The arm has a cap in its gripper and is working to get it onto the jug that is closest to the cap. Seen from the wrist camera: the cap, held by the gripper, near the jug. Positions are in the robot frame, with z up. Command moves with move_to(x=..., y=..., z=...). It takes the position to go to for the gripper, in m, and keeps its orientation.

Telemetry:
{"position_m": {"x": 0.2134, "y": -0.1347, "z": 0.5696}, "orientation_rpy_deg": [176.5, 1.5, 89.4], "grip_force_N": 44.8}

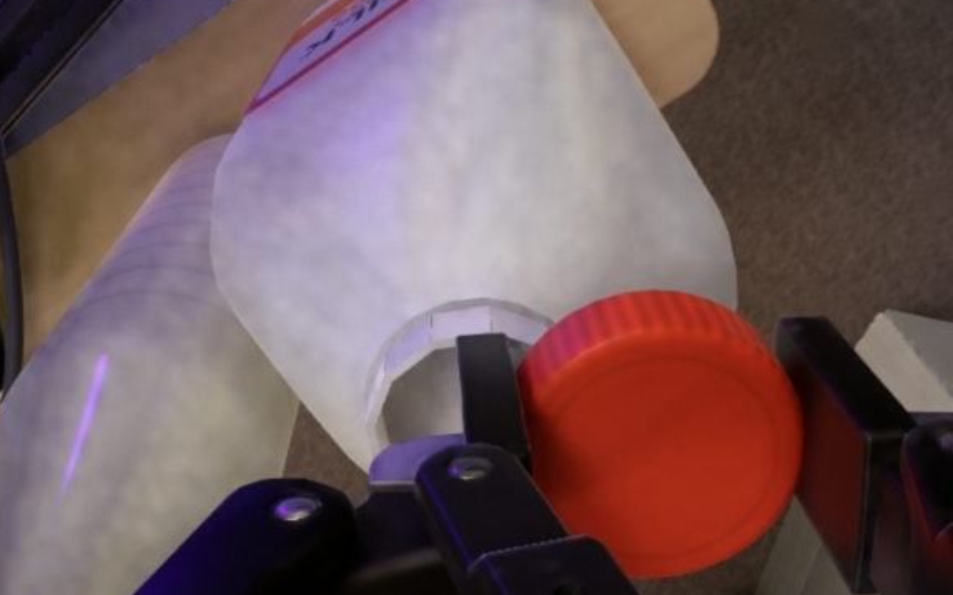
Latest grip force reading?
44.8 N

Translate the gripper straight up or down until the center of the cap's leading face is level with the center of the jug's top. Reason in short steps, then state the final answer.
Now at {"x": 0.2134, "y": -0.1347, "z": 0.5696}
Move by {"x": 0.0000, "y": 0.0000, "z": -0.0045}
x: 0.2134 + 0.0000 = 0.2134
y: -0.1347 + 0.0000 = -0.1347
z: 0.5696 - 0.0045 = 0.5651
=> move_to(x=0.2134, y=-0.1347, z=0.5651)

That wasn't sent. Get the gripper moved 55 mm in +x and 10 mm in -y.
move_to(x=0.2684, y=-0.1447, z=0.5696)
